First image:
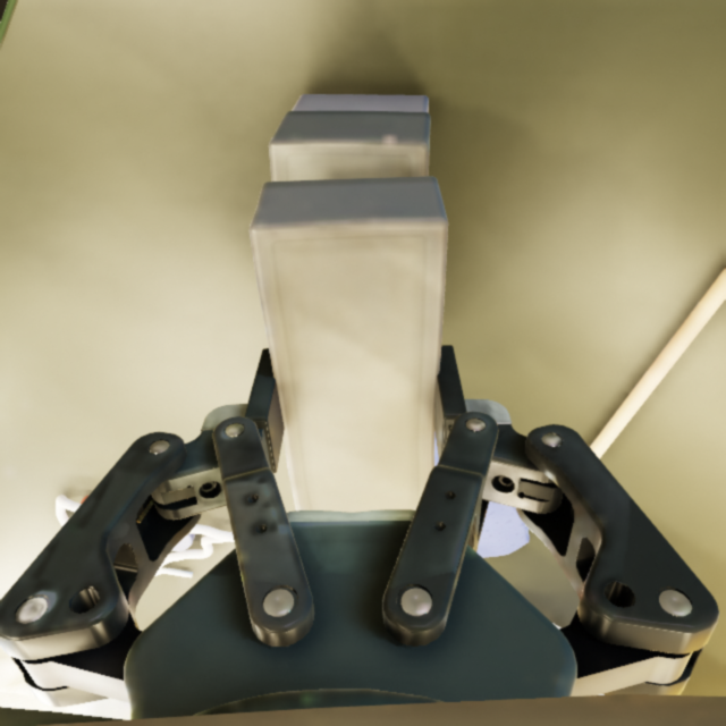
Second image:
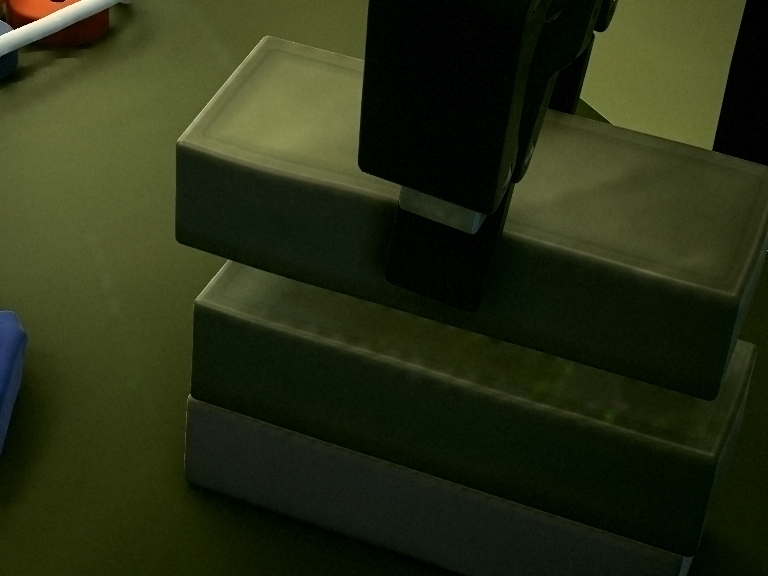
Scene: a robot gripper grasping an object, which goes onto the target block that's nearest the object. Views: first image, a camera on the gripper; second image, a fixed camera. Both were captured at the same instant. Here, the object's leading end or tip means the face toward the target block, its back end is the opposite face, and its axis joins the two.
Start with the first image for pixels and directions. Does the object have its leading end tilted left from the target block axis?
yes
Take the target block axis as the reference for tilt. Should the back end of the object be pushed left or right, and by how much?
Left, 6.2°
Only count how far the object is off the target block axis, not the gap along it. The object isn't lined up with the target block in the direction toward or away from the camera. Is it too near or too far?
Too far
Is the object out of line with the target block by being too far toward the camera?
No
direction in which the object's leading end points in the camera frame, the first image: [-0.01, -0.63, 0.77]
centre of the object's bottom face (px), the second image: (470, 259)
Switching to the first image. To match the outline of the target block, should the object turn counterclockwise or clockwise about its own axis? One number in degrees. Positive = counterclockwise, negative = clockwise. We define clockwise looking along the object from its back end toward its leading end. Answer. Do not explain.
-0.5
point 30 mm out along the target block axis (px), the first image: (342, 363)
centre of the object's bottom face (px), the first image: (358, 350)
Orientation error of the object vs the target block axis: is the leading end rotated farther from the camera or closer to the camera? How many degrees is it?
1.7 degrees farther
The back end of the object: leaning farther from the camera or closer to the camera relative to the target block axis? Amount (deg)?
1.7 degrees closer
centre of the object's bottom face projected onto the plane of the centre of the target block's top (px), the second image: (460, 325)
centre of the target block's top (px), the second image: (479, 322)
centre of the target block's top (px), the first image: (353, 311)
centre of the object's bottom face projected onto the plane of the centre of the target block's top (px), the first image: (363, 319)
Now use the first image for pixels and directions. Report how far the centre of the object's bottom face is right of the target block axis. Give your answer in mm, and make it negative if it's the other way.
4.3
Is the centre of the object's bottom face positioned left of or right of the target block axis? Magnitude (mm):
4.3 mm right
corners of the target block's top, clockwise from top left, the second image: (277, 204), (763, 341), (718, 461), (190, 302)
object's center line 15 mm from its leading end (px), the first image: (358, 378)
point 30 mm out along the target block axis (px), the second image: (496, 213)
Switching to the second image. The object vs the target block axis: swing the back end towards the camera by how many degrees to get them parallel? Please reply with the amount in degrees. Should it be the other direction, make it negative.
-6.4
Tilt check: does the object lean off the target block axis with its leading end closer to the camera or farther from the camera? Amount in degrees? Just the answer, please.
6.4 degrees farther
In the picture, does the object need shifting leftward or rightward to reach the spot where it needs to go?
It needs shifting rightward.
